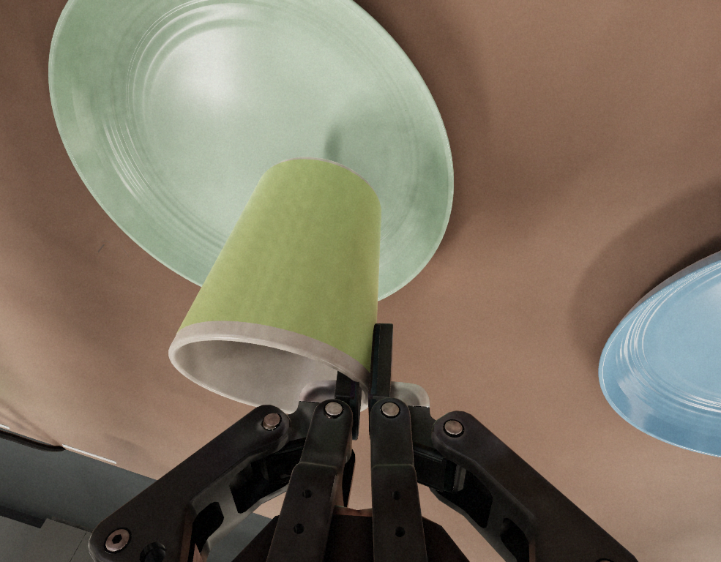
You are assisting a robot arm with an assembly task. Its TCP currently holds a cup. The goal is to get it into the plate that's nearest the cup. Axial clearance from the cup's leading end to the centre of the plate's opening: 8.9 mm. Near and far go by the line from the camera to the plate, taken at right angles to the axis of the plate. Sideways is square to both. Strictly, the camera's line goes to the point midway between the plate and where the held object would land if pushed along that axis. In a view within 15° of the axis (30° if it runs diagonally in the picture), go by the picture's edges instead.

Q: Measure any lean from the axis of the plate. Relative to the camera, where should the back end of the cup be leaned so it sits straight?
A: Toward the camera
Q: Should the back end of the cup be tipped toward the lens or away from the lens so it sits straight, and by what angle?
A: Toward the lens, 8.9°
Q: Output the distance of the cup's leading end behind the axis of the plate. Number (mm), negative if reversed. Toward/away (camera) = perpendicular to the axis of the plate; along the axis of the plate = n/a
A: -21.6
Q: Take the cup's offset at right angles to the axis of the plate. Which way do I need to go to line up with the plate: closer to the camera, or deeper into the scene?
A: Deeper into the scene.
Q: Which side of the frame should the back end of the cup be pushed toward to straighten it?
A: Left
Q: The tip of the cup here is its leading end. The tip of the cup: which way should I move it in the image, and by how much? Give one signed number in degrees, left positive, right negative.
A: -7.7°
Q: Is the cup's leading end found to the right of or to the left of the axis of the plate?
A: right
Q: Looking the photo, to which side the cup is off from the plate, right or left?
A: Right
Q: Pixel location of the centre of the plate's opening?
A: (247, 182)
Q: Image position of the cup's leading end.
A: (320, 199)
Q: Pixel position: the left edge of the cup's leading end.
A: (263, 174)
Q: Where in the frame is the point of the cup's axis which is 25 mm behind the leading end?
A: (308, 242)
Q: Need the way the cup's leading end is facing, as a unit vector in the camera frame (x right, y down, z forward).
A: [0.18, -0.84, 0.51]
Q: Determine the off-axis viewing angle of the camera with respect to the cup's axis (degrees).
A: 50.8 degrees
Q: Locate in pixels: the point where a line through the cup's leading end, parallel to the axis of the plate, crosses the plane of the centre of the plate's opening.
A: (325, 188)
